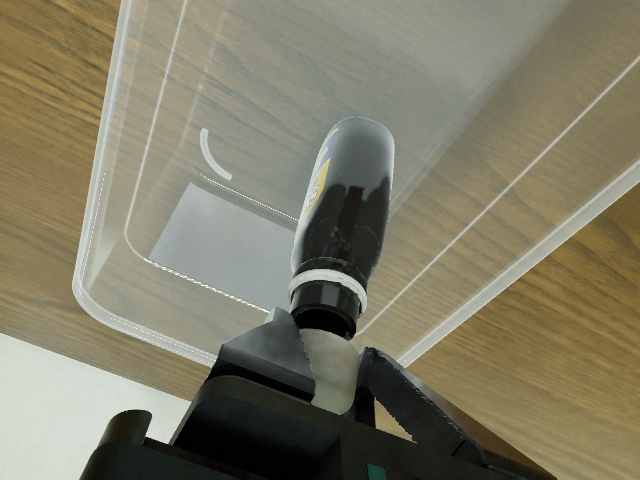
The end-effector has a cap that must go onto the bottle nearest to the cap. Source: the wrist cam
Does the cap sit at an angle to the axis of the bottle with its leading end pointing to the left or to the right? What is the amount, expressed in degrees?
0.9° right

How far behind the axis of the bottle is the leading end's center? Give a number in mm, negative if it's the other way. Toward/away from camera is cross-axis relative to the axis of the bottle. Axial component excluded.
2.9

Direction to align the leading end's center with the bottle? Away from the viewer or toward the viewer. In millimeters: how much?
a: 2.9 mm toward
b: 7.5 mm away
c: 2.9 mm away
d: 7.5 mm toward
a

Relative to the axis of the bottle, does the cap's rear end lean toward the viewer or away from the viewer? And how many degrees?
0.2° toward
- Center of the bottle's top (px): [321, 326]
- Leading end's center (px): [316, 354]
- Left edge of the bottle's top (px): [287, 320]
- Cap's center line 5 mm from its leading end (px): [314, 367]
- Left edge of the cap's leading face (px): [274, 346]
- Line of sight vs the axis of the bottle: 54.0°
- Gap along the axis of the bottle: 9.6 mm
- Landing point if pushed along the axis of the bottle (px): [321, 331]
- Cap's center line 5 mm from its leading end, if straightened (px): [314, 367]
